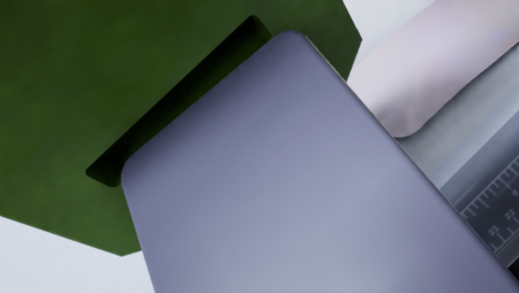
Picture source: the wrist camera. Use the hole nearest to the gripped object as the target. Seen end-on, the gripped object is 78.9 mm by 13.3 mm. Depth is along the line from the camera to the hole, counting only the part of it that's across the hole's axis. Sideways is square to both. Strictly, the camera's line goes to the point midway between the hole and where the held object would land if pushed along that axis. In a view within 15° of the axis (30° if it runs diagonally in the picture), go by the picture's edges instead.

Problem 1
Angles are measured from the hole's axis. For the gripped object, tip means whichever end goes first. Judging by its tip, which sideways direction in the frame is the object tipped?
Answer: Right

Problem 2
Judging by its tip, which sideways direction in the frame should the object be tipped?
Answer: Left

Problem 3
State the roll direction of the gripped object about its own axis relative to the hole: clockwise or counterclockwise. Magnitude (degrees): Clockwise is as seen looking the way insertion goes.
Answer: Counterclockwise, 0.7°

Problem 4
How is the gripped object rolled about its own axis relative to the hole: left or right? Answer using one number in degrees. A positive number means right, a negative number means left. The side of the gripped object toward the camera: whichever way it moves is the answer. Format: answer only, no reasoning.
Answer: -0.7

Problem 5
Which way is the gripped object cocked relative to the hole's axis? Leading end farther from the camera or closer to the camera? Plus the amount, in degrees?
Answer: Closer, 2.6°

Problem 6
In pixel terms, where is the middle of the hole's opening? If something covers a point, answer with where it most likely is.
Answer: [180, 106]

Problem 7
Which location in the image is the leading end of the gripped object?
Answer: [209, 104]

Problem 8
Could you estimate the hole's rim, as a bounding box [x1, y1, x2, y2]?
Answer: [81, 11, 275, 189]

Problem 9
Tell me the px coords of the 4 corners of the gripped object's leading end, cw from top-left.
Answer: [120, 160], [282, 25], [298, 48], [145, 173]

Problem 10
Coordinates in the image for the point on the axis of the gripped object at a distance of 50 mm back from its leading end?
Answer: [270, 217]

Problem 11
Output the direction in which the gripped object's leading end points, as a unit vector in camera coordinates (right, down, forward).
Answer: [-0.41, -0.69, 0.60]

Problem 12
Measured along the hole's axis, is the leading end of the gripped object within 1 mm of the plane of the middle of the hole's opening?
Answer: No

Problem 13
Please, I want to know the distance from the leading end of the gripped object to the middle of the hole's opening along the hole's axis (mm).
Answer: 7 mm

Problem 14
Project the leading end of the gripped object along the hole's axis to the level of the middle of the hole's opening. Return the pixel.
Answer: [201, 93]

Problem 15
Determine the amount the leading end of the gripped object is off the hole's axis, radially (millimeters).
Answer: 9 mm
